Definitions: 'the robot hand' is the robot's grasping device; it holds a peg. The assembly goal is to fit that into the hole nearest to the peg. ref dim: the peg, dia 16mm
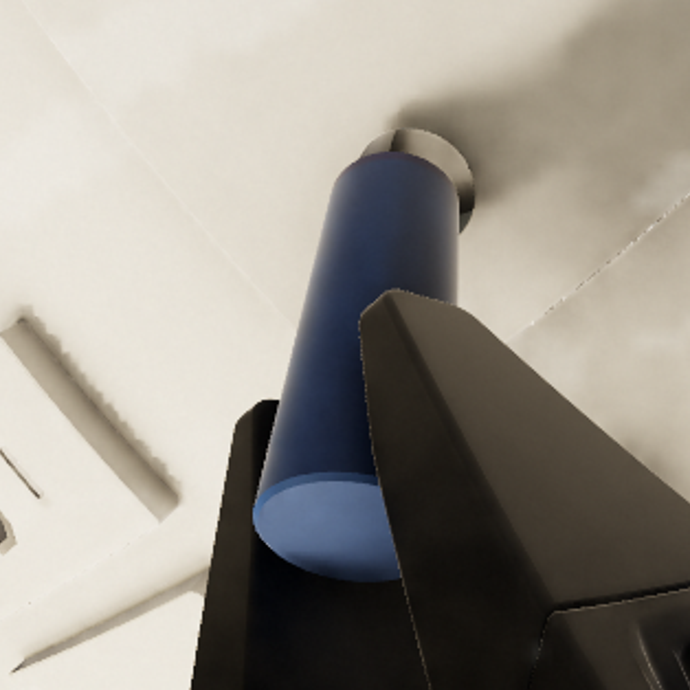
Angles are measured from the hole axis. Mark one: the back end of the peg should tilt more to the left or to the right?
left
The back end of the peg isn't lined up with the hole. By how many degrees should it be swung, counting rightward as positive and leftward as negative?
-15.4°
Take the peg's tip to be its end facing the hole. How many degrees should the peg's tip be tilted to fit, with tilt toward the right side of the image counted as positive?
15.4°
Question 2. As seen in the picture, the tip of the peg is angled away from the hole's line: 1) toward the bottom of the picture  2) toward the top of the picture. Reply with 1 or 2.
2
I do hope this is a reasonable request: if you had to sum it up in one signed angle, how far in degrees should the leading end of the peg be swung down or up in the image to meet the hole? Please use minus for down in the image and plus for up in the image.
-14.3°
